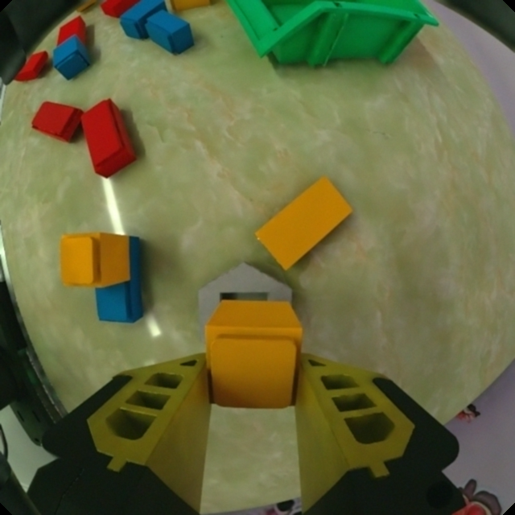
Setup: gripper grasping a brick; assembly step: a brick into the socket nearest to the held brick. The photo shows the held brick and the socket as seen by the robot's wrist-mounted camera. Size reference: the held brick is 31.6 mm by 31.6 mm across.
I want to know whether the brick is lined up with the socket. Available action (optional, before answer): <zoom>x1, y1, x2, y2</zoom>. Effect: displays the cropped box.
<zoom>180, 250, 340, 410</zoom>
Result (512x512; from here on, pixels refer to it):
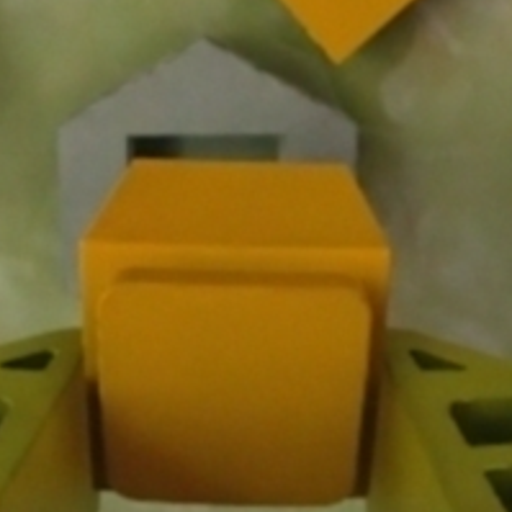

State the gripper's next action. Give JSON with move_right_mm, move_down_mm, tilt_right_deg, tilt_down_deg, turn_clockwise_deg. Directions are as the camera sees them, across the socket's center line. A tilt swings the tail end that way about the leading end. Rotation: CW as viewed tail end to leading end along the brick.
{"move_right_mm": -4.3, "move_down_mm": 4.1, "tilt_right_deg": 3, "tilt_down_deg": -1, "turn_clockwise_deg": -2}

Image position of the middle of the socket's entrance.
(207, 212)

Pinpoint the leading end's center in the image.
(237, 262)

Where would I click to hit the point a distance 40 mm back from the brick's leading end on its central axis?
(232, 392)

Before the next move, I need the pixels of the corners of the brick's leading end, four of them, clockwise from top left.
(133, 158), (347, 163), (335, 355), (135, 349)

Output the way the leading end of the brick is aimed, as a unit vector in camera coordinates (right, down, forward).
[0.00, -0.05, 1.00]

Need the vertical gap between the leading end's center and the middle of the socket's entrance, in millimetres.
43.8 mm

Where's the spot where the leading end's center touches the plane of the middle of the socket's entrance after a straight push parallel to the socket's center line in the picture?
(228, 192)

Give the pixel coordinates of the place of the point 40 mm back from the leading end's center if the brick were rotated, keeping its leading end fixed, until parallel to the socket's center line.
(255, 386)

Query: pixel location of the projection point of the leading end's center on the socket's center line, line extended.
(209, 287)

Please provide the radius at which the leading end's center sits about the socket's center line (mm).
6.0 mm
